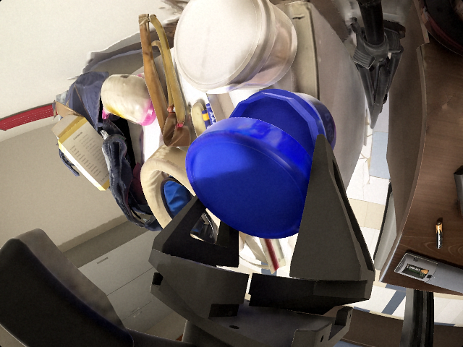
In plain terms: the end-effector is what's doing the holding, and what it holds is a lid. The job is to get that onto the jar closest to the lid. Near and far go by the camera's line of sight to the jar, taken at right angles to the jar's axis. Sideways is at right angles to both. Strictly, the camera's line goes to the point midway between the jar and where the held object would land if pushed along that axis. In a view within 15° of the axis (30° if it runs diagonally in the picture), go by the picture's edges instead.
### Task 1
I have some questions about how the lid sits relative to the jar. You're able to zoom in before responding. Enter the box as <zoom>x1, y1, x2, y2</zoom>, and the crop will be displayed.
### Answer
<zoom>110, 40, 380, 310</zoom>
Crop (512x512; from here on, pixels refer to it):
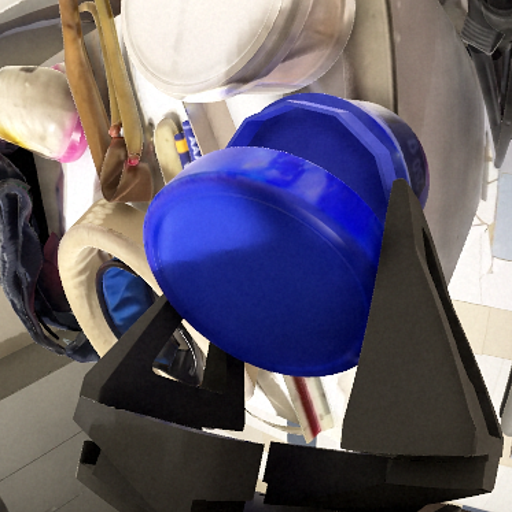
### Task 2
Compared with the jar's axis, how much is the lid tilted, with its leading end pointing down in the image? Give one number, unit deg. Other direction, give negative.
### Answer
-20
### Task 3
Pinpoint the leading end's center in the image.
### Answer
(271,263)
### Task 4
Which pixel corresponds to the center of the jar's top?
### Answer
(293,203)
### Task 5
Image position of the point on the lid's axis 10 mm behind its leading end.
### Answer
(257,285)
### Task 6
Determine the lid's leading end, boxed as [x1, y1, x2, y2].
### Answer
[167, 146, 398, 346]
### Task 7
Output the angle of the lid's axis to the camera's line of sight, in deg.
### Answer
48°
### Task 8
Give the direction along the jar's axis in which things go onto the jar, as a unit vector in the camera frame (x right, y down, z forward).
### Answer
[0.63, -0.32, 0.71]
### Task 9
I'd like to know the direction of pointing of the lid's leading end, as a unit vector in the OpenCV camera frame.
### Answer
[0.47, -0.61, 0.64]
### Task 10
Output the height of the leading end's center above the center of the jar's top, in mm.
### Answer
21.6 mm
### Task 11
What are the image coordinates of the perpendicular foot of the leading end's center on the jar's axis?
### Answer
(257,219)
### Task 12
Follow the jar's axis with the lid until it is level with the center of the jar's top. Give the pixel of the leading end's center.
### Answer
(306,242)
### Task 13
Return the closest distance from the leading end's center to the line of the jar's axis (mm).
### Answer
14.0 mm
